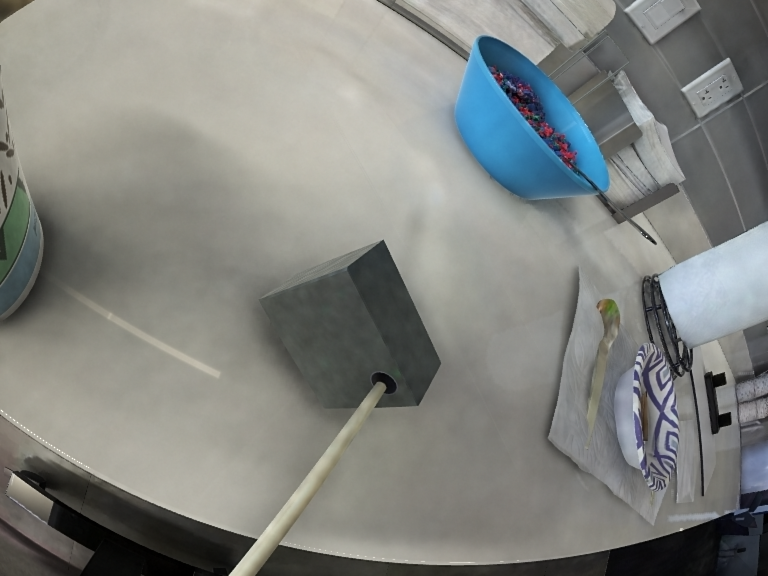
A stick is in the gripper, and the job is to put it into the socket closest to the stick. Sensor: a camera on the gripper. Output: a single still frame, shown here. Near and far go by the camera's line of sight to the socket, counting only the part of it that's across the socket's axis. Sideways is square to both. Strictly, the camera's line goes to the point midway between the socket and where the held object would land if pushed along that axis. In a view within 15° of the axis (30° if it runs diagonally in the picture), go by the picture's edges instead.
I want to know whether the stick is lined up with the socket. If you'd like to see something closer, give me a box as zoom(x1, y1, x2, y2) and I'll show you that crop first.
zoom(310, 360, 410, 460)
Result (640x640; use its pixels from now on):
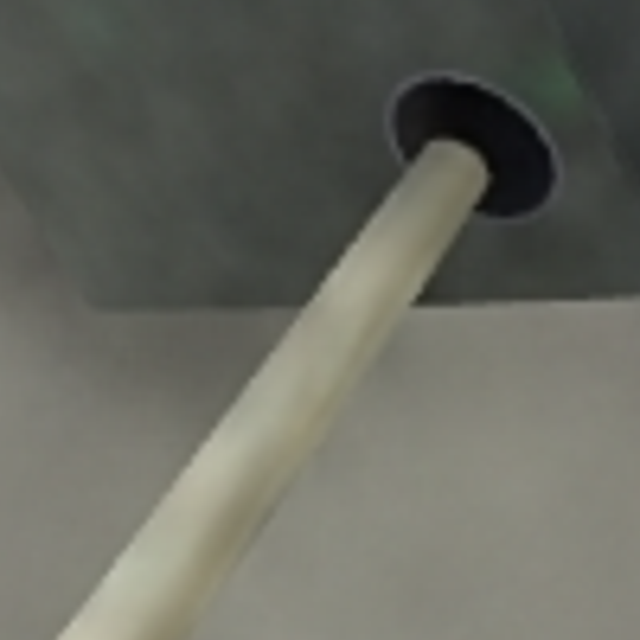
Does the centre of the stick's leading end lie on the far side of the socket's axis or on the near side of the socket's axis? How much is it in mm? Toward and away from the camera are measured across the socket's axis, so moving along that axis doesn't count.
0 mm
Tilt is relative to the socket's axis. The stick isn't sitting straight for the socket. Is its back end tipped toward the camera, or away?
Away
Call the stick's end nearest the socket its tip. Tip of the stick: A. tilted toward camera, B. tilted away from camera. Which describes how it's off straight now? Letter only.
A
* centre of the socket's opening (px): [472, 149]
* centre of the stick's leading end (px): [463, 155]
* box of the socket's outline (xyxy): [393, 79, 554, 217]
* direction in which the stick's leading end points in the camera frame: [0.49, -0.57, 0.66]
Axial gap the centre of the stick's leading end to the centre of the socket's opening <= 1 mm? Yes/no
yes
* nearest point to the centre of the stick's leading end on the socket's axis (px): [466, 158]
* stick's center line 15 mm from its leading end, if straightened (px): [314, 365]
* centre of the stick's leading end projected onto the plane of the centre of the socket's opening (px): [469, 146]
